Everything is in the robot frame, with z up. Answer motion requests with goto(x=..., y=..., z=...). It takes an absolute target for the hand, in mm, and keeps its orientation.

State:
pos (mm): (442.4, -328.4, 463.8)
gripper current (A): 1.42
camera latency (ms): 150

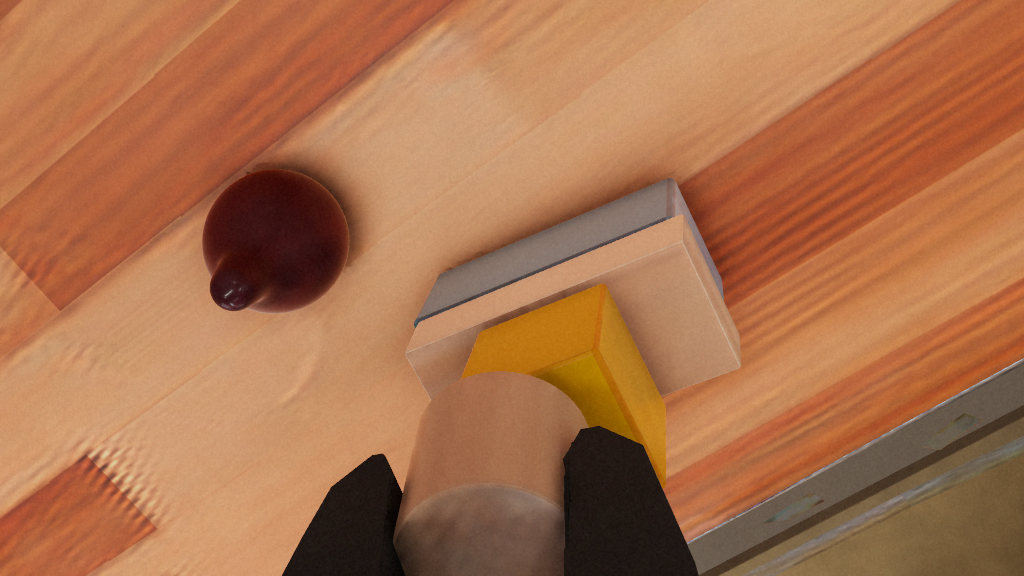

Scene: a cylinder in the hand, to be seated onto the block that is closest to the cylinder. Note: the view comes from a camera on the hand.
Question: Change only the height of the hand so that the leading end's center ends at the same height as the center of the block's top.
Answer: goto(x=442.4, y=-328.4, z=456.8)

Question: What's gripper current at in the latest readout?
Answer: 1.42 A

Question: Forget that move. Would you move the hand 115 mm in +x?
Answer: goto(x=557.4, y=-328.4, z=463.8)
